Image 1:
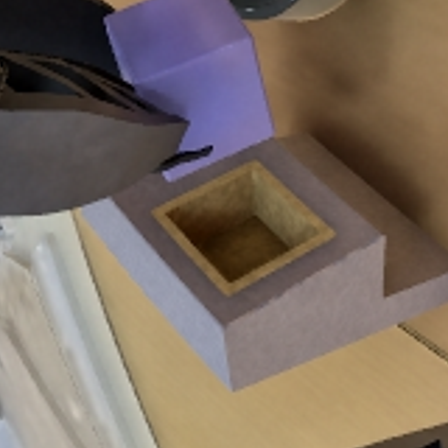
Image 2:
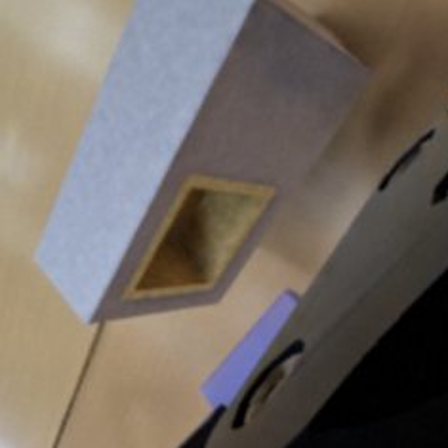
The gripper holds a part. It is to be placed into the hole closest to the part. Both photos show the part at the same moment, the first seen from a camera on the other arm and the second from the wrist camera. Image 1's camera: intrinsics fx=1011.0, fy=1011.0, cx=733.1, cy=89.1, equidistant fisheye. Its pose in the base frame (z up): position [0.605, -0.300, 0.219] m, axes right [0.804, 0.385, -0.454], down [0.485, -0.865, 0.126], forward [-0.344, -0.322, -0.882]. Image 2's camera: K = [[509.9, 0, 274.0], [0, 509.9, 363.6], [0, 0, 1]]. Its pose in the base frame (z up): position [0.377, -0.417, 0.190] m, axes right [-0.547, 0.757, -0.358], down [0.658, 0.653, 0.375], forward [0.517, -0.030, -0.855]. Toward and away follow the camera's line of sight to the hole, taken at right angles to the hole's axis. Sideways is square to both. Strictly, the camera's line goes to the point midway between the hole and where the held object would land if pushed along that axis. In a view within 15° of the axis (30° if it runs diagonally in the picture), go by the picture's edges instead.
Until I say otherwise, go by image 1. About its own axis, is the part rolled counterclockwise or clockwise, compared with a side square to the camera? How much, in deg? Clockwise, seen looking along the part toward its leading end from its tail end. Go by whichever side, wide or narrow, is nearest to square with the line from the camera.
Counterclockwise, 8°
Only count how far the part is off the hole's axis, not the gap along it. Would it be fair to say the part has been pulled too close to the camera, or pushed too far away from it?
pulled
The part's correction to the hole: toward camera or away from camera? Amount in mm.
Away from camera, 4.1 mm.
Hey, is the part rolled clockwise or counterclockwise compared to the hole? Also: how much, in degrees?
Clockwise, 13°
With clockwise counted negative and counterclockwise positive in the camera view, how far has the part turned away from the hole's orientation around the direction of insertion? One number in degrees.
-13°
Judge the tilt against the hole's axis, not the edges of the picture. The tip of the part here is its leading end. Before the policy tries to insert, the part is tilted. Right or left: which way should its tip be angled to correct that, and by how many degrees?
Left, 11 degrees
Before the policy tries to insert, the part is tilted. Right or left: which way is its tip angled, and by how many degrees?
Right, 11 degrees
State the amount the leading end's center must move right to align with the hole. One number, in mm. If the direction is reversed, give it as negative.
8.2
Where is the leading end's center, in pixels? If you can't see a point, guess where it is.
x=202, y=123
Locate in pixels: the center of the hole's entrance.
x=241, y=223
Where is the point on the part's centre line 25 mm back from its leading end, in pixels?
x=178, y=38
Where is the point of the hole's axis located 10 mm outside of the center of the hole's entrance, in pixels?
x=239, y=195
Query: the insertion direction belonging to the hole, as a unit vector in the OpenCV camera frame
[-0.26, 0.81, 0.53]
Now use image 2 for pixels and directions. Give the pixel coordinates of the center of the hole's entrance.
x=201, y=242
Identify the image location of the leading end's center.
x=274, y=347
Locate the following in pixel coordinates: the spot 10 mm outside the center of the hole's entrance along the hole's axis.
x=225, y=268
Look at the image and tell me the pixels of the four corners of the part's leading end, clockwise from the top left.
x=285, y=285, x=342, y=310, x=265, y=393, x=196, y=388
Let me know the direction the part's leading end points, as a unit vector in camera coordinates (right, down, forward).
[-0.57, -0.71, 0.42]
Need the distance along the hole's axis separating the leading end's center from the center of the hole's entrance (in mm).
36.9 mm
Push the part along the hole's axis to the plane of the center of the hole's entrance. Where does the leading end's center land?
x=178, y=240
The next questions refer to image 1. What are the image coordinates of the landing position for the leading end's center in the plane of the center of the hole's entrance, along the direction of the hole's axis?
x=212, y=236
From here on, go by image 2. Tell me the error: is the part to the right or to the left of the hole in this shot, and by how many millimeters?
To the left, 4.0 millimeters
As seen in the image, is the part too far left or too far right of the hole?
Too far left
